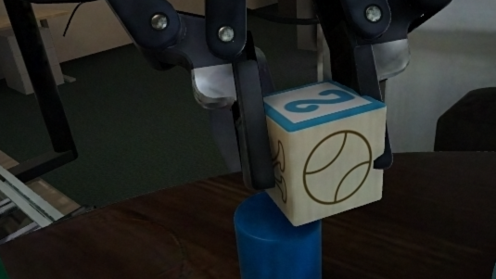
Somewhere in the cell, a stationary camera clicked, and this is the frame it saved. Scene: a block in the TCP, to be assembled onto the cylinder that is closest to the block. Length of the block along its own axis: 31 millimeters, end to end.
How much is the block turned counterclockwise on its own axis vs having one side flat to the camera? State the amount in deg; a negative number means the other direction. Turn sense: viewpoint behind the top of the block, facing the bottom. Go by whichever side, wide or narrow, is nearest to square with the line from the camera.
29
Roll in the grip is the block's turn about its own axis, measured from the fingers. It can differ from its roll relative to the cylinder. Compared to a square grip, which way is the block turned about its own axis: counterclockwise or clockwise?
Counterclockwise
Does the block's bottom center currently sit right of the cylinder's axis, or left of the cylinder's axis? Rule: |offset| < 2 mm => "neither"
Right
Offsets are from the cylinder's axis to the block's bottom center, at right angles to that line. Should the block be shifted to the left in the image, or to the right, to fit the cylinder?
It should be shifted to the left.
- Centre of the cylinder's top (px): (276, 212)
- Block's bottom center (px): (315, 190)
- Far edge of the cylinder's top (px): (277, 188)
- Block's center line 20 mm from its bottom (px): (314, 134)
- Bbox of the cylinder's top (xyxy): [233, 188, 320, 241]
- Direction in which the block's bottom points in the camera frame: [0.11, 0.90, 0.42]
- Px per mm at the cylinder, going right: 3.0
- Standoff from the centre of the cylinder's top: 8.2 mm
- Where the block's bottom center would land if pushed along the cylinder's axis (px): (315, 210)
